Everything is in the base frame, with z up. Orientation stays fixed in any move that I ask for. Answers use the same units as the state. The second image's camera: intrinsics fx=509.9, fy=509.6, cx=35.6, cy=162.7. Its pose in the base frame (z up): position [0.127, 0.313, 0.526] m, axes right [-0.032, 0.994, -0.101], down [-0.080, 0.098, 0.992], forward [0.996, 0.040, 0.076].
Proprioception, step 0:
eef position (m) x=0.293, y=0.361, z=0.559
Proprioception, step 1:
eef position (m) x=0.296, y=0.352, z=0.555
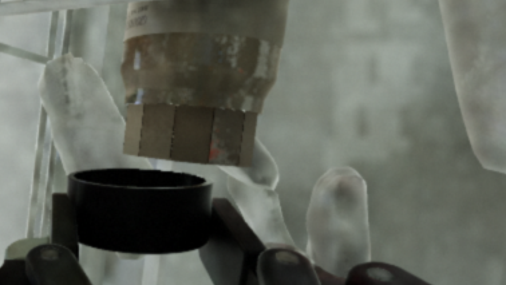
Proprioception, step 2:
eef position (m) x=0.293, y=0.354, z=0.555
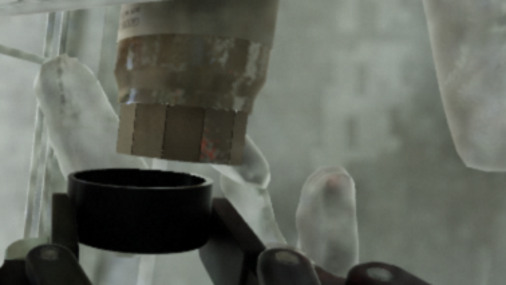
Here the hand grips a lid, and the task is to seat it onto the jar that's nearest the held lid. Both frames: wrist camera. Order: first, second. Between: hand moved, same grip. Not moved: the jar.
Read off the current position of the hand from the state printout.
x=0.293, y=0.354, z=0.555
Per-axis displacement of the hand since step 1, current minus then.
x=-0.003, y=0.002, z=0.000
